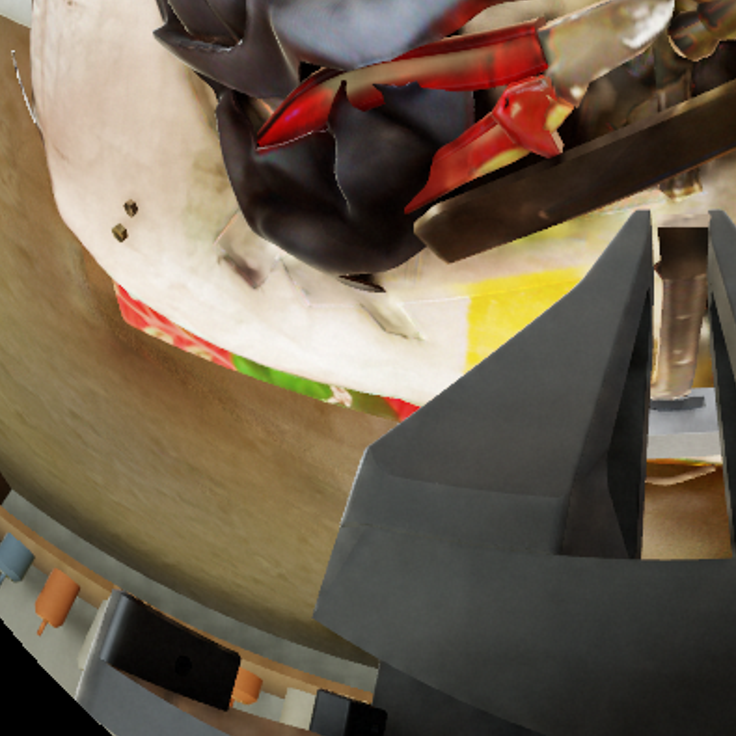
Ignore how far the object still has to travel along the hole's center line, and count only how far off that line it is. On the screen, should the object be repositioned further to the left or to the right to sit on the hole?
It should be repositioned further to the right.
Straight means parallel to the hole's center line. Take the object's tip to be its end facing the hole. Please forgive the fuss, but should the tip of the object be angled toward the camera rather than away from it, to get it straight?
Yes
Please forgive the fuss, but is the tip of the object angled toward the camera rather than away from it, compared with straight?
No
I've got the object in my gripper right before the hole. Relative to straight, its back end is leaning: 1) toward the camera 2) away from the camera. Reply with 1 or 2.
1
